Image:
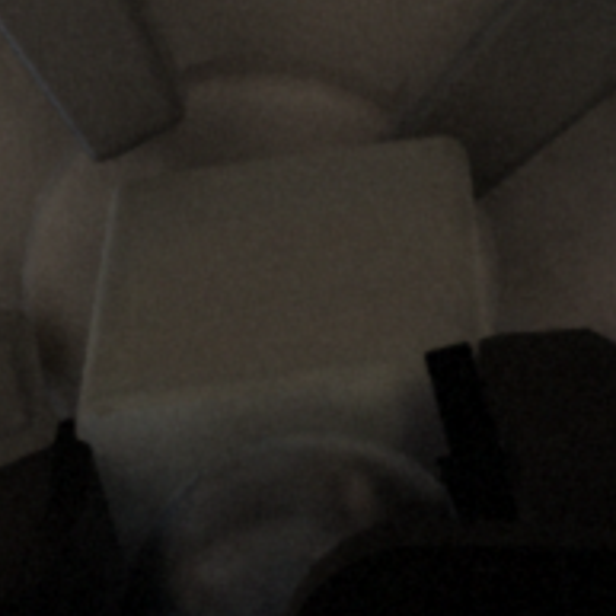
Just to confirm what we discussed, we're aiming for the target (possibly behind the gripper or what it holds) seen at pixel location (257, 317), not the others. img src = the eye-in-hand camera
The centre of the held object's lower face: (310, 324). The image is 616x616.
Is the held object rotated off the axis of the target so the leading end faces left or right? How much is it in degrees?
right, 1°

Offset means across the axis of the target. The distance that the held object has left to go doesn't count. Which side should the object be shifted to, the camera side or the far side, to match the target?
The far side, 4 mm.

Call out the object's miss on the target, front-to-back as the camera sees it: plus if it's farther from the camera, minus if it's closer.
-4 mm

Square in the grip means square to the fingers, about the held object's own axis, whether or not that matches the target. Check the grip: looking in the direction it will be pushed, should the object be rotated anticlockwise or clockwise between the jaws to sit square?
It should be rotated anticlockwise between the jaws.

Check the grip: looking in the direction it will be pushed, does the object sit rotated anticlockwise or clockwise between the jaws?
It sits rotated clockwise between the jaws.

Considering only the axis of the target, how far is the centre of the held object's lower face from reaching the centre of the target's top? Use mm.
13 mm

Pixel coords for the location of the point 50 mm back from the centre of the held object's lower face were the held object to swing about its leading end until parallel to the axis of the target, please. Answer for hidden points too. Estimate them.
(310, 549)

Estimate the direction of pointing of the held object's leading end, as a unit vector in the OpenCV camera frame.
[0.05, -0.23, 0.97]

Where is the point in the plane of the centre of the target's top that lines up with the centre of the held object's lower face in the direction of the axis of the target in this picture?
(310, 283)
